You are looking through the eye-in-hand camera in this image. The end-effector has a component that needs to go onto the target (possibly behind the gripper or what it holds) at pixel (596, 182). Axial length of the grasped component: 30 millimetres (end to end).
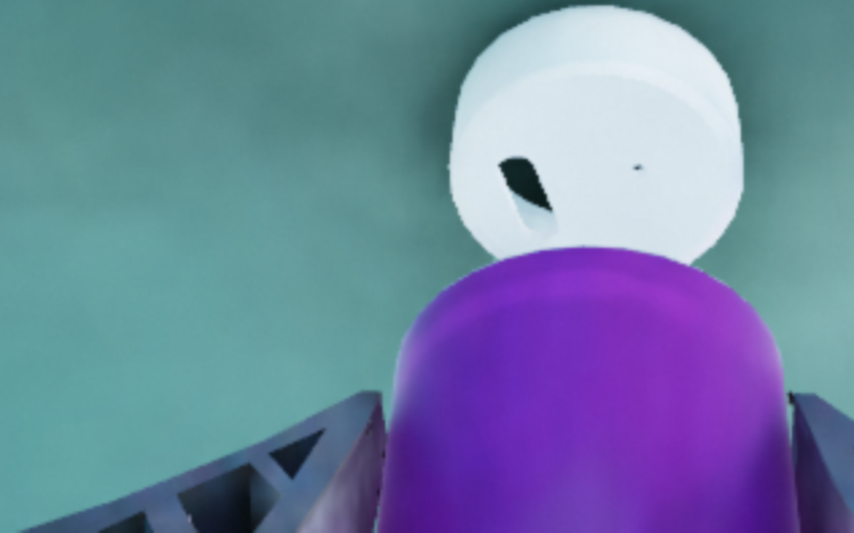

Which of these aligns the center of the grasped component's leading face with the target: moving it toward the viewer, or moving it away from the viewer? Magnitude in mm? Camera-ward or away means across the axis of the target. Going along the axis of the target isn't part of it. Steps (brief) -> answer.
Leading end at (589, 379), target at (596, 182)
Gap along the axis ≈ 17.1 mm
Pushed straight on, it lands at (591, 223)
Its miss has a component of 41.2 px away from the viewer
Scale that way ≈ 9.96 px/mm
Offset = 41.2 / 9.96 = 4.1 mm
So: 4.1 mm toward
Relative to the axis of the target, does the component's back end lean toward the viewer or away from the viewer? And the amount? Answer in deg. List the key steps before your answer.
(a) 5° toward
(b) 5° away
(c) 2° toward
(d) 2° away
Leading end at (589, 379)
10 mm back along its center line: (588, 497)
If it were straight, that would be at (587, 488)
The difference has a component of 9.8 px away from the viewer
At about 10.47 px/mm, that's 9.8 / 10.47 = 0.9 mm
Its back end leans asin(0.9 / 10) = 5° that way, so its leading end points toward the viewer
So: b
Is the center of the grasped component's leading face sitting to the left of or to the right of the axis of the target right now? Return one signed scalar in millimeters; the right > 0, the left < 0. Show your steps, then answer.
Leading end at (589, 379), target at (596, 182)
Gap along the axis ≈ 17.1 mm
Pushed straight on, it lands at (591, 223)
Its miss has a component of 5.2 px to the left
Scale that way ≈ 12.75 px/mm
Offset = 5.2 / 12.75 = 0.4 mm
So: -0.4
